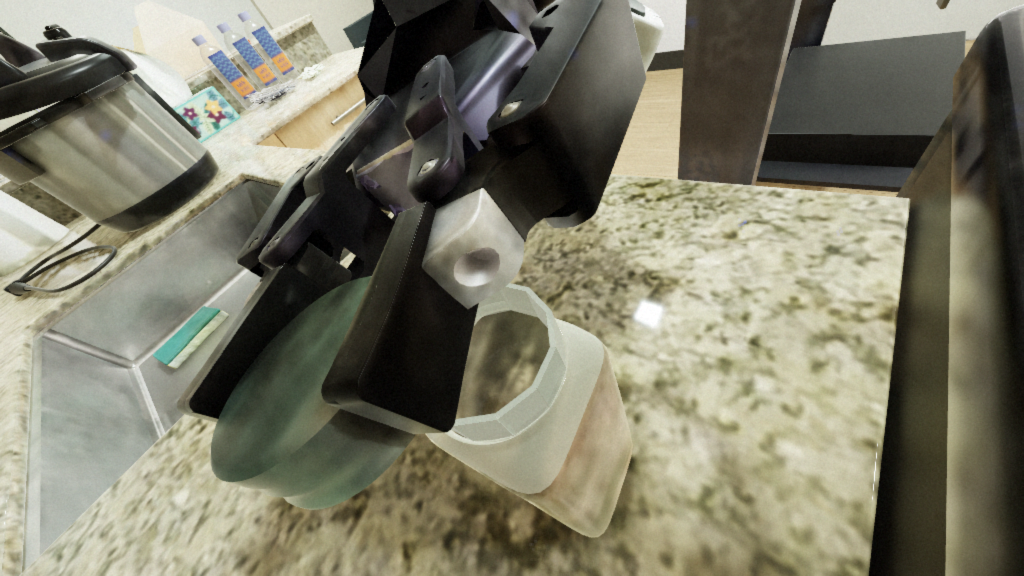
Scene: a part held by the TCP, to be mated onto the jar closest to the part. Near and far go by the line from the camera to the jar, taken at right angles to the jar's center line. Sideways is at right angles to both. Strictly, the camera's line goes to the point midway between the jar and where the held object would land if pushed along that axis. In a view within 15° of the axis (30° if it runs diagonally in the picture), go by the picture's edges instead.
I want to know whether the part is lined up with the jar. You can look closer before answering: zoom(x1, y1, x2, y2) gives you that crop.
zoom(80, 46, 610, 576)
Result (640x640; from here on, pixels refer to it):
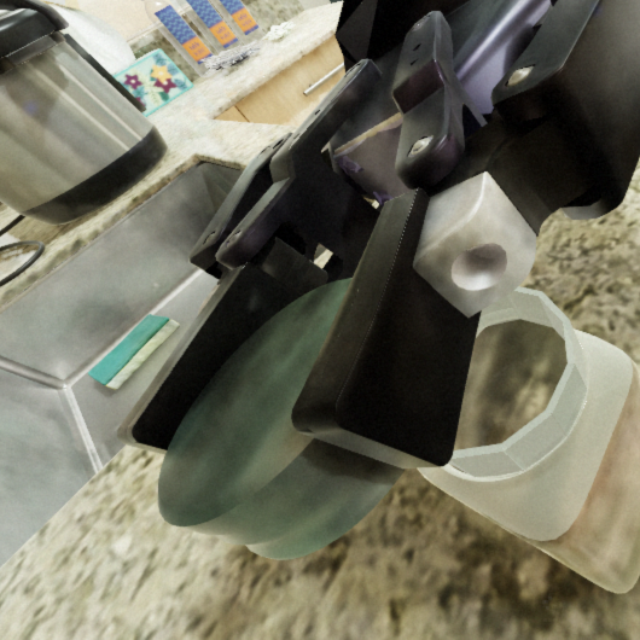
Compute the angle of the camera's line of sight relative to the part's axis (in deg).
58°
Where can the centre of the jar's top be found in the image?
(480, 359)
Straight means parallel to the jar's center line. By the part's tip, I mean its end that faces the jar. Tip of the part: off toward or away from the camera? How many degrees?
Toward, 12°
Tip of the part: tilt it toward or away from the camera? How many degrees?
Away, 12°
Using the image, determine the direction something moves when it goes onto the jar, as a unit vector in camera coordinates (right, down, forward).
[0.32, 0.61, 0.73]
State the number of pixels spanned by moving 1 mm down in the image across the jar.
5.0
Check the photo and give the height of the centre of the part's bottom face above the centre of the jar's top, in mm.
6 mm
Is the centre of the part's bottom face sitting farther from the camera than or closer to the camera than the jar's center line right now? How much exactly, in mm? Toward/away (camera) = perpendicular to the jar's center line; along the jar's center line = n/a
Farther, 10 mm
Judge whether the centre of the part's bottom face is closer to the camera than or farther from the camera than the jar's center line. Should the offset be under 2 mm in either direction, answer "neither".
Farther
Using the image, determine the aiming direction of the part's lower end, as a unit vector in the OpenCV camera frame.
[0.47, 0.64, 0.60]
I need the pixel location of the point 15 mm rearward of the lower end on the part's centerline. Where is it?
(277, 377)
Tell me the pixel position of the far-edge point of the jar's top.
(424, 321)
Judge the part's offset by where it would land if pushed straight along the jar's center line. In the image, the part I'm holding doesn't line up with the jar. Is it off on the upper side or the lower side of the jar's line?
lower
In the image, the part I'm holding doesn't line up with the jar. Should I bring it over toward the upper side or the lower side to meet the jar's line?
upper
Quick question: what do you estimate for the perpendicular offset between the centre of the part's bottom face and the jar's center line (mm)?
27 mm
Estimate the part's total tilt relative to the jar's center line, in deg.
12°
